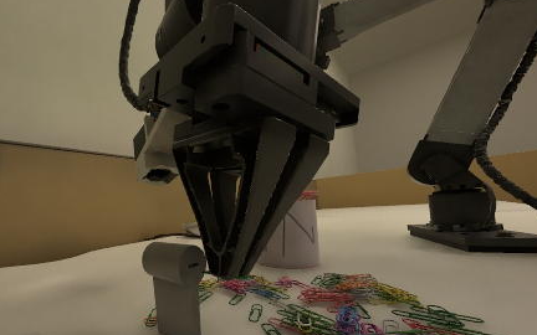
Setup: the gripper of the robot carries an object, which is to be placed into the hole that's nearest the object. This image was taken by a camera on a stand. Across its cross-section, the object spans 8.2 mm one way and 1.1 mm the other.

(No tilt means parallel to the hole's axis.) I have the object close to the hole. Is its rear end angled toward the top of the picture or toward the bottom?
Top

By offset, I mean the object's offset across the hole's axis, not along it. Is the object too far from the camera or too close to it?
Too far from the camera, by 6 mm.

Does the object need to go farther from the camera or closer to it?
Closer to the camera, by 6 mm.

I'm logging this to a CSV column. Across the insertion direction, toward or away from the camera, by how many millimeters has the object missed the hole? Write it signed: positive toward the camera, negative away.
-6

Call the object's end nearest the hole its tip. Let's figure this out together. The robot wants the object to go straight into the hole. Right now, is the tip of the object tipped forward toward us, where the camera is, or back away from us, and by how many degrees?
Back away from us, 7.8 degrees.

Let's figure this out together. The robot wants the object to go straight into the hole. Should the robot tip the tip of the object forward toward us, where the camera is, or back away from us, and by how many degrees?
Forward toward us, 7.8 degrees.

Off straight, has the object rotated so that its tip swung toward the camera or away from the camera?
Away from the camera

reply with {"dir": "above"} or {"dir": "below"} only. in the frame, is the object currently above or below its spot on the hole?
{"dir": "below"}

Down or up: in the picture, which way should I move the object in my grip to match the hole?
up
